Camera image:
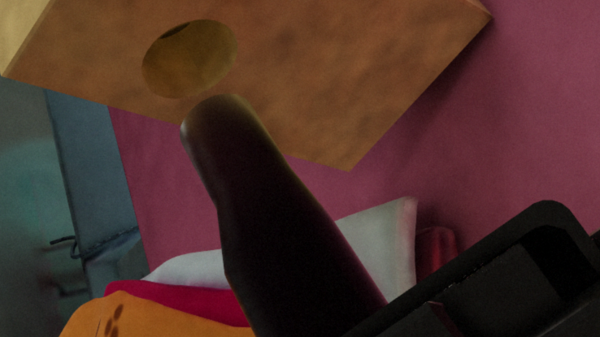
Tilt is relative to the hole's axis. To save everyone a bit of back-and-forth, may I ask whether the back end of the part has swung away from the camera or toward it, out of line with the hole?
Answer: Toward
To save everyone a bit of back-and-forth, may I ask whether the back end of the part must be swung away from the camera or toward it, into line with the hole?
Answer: Away
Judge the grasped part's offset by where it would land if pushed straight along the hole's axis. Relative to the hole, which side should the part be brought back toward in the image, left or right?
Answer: Right
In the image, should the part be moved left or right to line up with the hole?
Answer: Right
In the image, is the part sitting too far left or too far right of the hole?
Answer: Left
